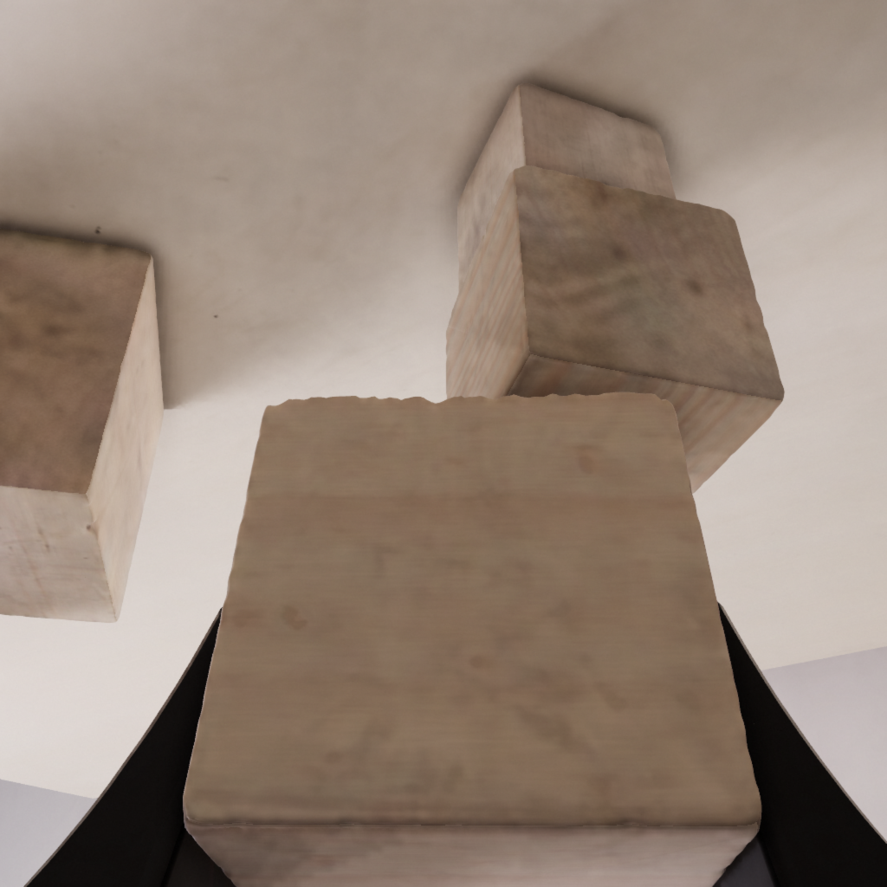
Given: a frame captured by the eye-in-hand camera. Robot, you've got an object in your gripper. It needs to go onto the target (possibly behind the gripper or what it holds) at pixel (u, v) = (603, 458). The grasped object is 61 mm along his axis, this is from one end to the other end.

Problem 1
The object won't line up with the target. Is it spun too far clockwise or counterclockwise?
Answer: It's spun 18° too far counterclockwise.
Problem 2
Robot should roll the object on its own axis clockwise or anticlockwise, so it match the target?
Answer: clockwise
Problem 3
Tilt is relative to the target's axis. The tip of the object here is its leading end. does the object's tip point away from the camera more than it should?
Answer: yes
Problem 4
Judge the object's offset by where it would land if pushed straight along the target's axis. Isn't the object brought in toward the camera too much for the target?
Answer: Yes
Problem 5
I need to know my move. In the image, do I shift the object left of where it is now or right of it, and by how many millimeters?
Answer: Right of it, 25 mm
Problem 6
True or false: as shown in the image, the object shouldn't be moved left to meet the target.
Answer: True
